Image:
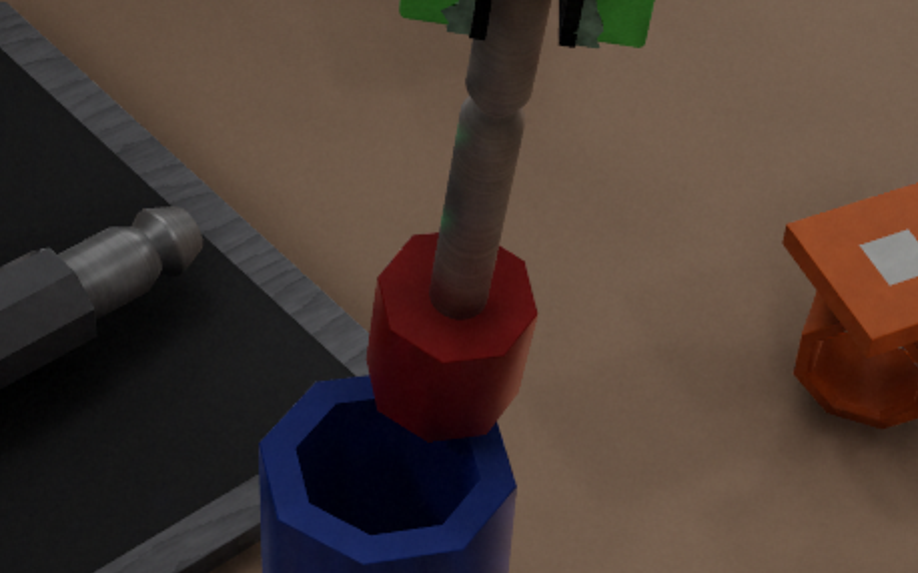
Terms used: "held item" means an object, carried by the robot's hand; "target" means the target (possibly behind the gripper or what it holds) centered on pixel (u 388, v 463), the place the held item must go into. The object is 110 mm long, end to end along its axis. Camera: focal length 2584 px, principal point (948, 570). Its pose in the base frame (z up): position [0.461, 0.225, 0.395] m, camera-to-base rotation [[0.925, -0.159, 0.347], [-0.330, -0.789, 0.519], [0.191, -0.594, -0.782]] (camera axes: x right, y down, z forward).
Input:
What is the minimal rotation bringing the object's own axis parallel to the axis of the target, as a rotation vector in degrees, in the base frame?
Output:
[-13, 0, 0]
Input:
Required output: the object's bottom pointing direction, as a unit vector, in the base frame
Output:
[-0.01, 0.22, -0.98]
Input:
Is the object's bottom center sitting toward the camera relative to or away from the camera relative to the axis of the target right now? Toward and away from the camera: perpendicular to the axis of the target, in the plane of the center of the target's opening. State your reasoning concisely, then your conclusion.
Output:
Bottom at (442, 377), target at (388, 463)
Gap along the axis ≈ 5.0 mm
Pushed straight in, it lands at (440, 402)
Its miss has a component of 64.0 px away from the camera
Scale that way ≈ 6.06 px/mm
Offset = 64.0 / 6.06 = 10.6 mm
Final answer: Away
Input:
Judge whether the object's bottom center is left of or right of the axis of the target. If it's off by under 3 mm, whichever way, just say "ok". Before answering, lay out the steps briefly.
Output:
Bottom at (442, 377), target at (388, 463)
Gap along the axis ≈ 5.0 mm
Pushed straight in, it lands at (440, 402)
Its miss has a component of 49.4 px right
Scale that way ≈ 8.01 px/mm
Offset = 49.4 / 8.01 = 6.2 mm
Final answer: Right
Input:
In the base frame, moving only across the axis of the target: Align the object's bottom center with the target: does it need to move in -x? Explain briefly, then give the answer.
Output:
Move right ≈ -6.2 mm, along [0.97, -0.25, 0.00]
Move away from the camera ≈ -10.6 mm, along [0.25, 0.97, 0.00]
x: -6.2 × 0.97 + -10.6 × 0.25 = -8.7 mm
Final answer: Yes
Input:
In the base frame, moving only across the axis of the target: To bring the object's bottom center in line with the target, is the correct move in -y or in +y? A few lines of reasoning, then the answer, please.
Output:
Move right ≈ -6.2 mm, along [0.97, -0.25, 0.00]
Move away from the camera ≈ -10.6 mm, along [0.25, 0.97, 0.00]
y: -6.2 × -0.25 + -10.6 × 0.97 = -8.7 mm
Final answer: -y
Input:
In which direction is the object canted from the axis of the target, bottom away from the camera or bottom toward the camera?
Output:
Away
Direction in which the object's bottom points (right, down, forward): [-0.26, 0.41, 0.87]
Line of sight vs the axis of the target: 39°
